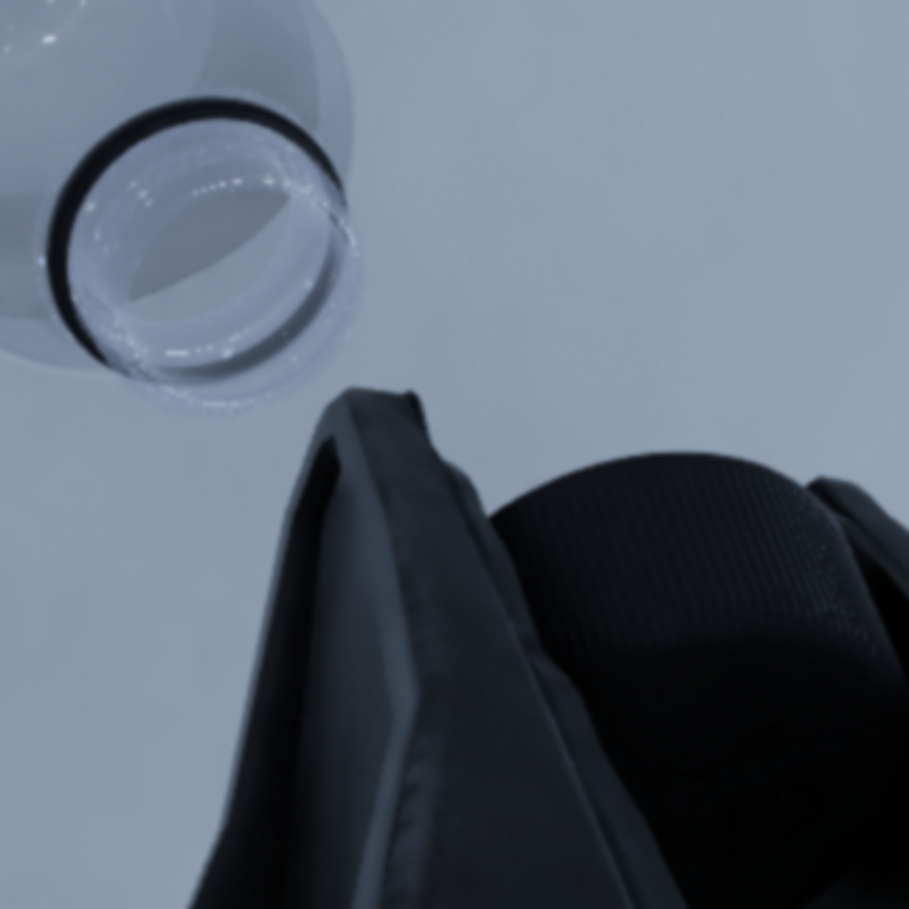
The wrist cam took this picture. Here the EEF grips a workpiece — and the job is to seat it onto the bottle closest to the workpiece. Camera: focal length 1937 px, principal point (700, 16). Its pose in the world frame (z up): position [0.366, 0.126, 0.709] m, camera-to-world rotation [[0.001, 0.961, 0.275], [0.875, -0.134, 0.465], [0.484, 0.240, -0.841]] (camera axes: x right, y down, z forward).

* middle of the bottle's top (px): (243, 296)
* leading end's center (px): (631, 630)
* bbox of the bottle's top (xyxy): [112, 173, 365, 417]
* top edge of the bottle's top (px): (234, 174)
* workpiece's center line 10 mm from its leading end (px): (668, 754)
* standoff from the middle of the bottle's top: 74.1 mm
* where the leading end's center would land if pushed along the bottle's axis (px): (282, 240)
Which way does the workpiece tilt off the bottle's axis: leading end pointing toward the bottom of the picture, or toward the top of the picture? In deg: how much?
13° up
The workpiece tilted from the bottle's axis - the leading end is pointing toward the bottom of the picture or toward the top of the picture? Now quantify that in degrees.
13° up
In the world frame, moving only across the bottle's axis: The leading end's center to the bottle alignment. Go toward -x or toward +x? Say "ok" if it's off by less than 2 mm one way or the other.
+x
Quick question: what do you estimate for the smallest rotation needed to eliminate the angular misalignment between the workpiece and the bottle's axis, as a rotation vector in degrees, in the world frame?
[-13, -14, 0]
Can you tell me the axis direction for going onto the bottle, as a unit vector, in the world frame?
[0.00, 0.00, -1.00]
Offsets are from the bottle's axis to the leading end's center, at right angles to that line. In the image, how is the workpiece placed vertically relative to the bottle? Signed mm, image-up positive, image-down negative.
+4.9 mm
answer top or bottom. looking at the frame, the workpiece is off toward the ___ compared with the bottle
top
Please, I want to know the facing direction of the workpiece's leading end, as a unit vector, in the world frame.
[-0.23, 0.23, -0.94]
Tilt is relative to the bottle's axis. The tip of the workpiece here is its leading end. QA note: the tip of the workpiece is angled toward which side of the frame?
Right
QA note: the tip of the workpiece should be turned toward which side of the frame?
Left
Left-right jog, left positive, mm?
4.1 mm
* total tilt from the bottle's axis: 19°
